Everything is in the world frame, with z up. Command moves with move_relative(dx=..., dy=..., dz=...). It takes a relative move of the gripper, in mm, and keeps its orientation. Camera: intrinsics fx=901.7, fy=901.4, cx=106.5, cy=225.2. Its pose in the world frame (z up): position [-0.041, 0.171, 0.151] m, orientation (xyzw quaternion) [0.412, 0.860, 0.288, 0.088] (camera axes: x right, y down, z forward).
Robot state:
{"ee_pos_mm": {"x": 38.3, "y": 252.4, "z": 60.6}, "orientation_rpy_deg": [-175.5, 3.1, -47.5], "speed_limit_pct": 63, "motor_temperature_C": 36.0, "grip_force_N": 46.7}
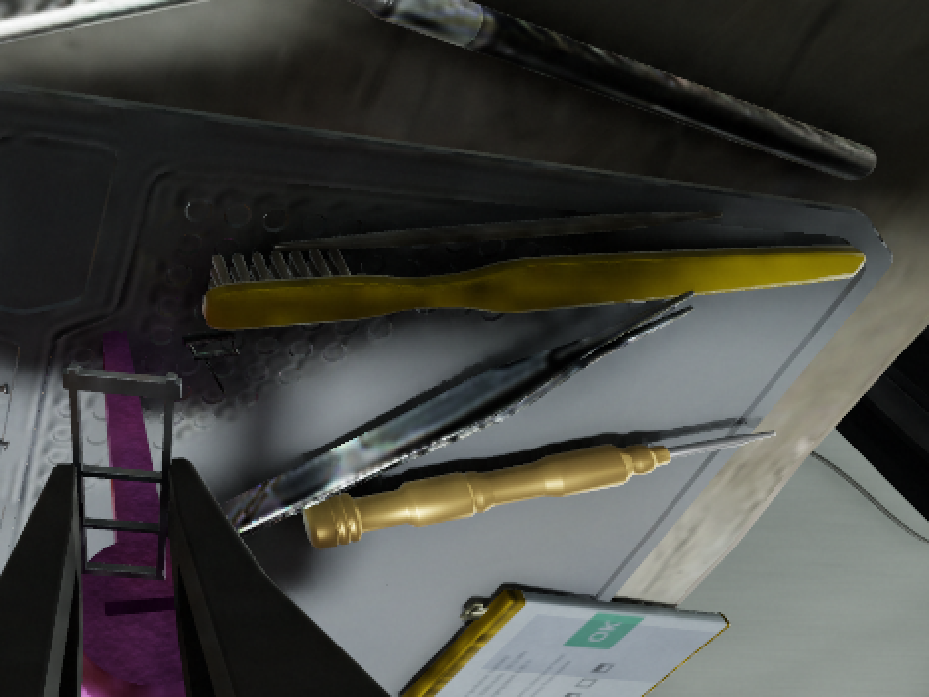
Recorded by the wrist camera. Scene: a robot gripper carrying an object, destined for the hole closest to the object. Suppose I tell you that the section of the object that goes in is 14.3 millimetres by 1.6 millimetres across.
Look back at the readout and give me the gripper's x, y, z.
{"x": 38.3, "y": 252.4, "z": 60.6}
